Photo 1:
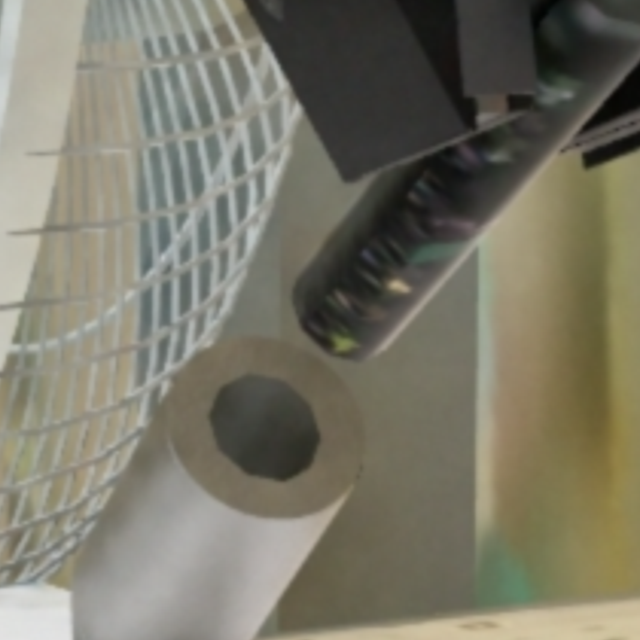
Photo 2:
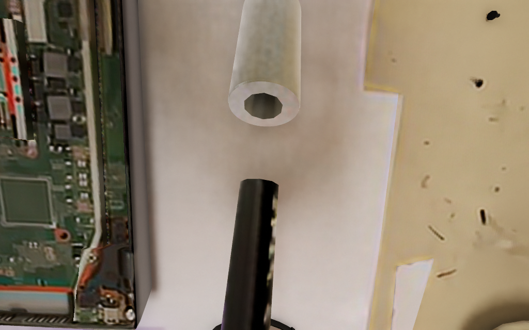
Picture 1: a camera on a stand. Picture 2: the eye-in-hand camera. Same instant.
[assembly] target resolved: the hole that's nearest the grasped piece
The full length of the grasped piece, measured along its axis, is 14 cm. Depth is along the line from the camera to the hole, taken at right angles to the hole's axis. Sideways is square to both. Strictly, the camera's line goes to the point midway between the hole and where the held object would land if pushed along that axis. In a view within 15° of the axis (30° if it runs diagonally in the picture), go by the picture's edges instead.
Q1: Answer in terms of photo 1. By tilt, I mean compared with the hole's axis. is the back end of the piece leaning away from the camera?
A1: no
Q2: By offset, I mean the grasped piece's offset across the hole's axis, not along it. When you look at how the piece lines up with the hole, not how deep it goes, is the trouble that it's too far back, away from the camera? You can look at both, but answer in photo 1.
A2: Yes
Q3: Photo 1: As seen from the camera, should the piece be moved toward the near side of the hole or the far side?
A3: near
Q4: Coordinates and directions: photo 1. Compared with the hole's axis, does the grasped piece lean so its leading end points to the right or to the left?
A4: Left
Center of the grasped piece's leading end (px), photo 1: [342, 309]
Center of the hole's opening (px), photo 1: [266, 426]
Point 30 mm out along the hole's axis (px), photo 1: [358, 274]
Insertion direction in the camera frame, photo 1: [-0.23, 0.43, 0.87]
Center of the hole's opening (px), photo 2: [263, 107]
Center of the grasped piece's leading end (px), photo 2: [260, 183]
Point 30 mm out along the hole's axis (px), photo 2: [254, 212]
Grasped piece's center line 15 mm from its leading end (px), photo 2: [254, 248]
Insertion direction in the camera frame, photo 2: [0.07, -0.92, 0.39]
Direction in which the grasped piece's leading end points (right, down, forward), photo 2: [0.09, -0.96, 0.28]
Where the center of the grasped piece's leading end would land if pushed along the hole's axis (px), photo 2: [266, 106]
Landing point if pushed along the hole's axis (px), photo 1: [272, 424]
